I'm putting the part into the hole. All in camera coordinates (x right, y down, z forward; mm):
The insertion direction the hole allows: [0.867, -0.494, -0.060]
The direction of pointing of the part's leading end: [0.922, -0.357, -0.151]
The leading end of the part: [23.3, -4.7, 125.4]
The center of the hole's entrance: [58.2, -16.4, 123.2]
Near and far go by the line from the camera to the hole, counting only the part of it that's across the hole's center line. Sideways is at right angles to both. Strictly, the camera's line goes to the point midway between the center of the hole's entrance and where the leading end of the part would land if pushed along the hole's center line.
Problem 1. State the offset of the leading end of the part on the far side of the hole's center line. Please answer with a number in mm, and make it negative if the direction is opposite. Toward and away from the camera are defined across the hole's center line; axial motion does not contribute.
-0.5

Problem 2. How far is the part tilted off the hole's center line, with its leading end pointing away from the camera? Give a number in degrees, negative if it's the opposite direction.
-5

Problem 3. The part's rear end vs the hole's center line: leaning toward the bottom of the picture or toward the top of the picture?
Up

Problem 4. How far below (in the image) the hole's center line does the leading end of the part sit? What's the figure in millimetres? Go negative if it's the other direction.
-7.1
